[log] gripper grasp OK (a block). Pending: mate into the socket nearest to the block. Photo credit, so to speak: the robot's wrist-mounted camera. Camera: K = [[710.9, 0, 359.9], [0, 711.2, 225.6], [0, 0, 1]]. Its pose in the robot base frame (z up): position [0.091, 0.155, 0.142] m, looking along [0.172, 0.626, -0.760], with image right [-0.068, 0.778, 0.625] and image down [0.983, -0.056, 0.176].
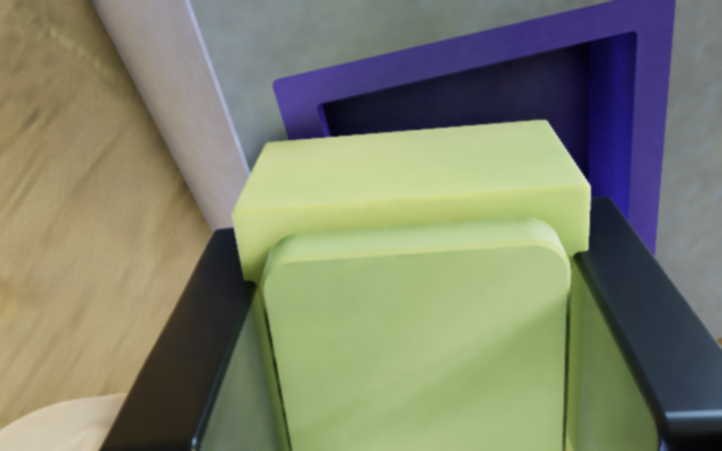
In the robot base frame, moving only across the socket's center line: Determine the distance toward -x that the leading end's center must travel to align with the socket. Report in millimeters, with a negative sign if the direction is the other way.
4.5
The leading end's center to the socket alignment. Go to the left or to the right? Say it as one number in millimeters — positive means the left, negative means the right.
-11.1
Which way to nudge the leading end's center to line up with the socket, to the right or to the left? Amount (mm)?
11.1 mm right
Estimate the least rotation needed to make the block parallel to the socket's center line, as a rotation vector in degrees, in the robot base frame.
[-9, 7, 9]
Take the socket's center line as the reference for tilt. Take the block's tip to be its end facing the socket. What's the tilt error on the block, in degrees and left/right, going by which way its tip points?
4° right
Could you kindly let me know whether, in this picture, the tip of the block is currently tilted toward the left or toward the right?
The tip is tilted toward the right.
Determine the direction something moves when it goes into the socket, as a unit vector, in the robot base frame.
[-0.45, 0.44, -0.78]
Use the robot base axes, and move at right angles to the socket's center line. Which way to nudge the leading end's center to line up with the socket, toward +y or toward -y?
+y
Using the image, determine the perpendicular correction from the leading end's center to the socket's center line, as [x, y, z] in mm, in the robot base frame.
[-4.5, 7.5, 6.9]
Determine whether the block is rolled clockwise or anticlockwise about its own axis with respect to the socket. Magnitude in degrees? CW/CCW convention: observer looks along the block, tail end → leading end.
6 degrees clockwise
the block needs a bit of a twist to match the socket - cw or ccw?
ccw
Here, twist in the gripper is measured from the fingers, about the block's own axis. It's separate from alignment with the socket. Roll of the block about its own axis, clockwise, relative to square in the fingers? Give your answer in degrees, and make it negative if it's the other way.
1
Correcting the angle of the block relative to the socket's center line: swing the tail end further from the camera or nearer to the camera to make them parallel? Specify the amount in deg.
14 degrees further
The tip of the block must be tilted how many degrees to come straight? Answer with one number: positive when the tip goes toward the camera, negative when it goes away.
+14°
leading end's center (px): [413, 255]
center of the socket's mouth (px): [489, 197]
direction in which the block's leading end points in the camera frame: [0.04, -0.43, 0.90]
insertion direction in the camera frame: [-0.11, -0.60, 0.79]
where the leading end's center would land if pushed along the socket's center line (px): [405, 226]
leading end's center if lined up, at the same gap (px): [501, 225]
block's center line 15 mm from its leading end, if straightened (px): [437, 347]
